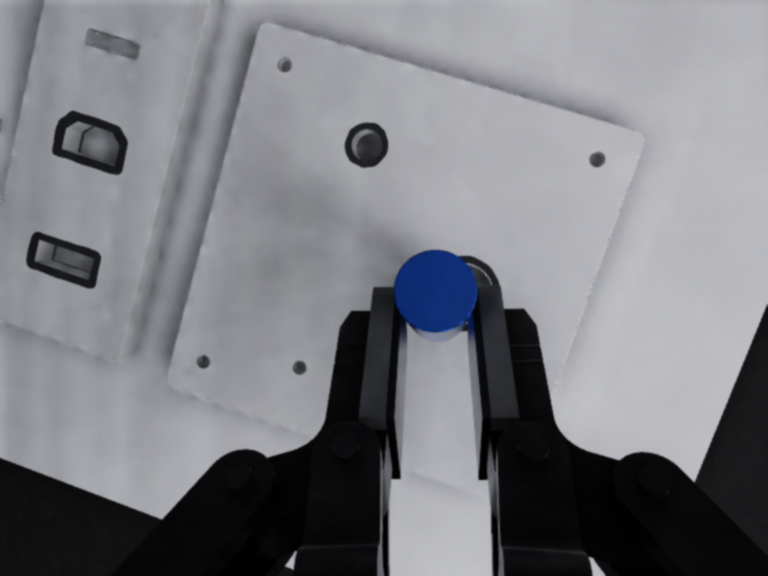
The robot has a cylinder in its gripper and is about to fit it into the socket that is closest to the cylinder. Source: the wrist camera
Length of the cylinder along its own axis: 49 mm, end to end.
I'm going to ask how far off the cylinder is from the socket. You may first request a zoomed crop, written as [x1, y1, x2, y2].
[340, 220, 560, 440]
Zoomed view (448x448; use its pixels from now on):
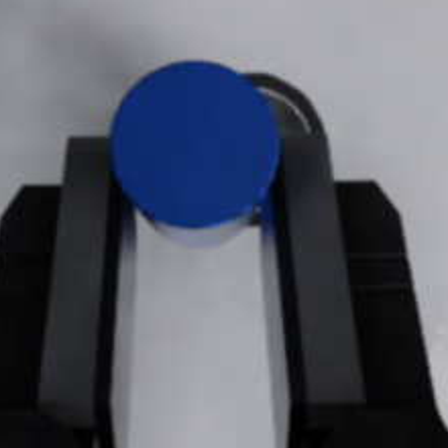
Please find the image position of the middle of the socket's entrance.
[248, 149]
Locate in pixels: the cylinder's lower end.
[198, 188]
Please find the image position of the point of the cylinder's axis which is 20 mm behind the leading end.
[197, 173]
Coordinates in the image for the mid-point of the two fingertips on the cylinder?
[198, 235]
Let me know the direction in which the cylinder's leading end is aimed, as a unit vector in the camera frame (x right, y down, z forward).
[0.09, 0.12, 0.99]
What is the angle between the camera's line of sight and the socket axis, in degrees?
7
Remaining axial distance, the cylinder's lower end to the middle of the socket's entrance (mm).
Unclear from nearly end-on: about 0 to 17 mm. A look from the side would settle it.
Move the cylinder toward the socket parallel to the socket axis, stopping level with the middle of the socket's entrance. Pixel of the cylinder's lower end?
[202, 178]
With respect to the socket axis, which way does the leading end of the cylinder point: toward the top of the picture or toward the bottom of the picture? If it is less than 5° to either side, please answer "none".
Down
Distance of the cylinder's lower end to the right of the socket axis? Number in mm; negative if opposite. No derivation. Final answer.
-6.3
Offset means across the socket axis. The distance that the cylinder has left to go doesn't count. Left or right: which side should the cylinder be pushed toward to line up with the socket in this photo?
right
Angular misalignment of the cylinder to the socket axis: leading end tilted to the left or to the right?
Left
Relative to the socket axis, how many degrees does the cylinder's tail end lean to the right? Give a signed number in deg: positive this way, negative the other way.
+2
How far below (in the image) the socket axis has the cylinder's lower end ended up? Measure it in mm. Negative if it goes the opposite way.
+4.2
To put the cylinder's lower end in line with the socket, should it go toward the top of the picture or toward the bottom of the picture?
Up
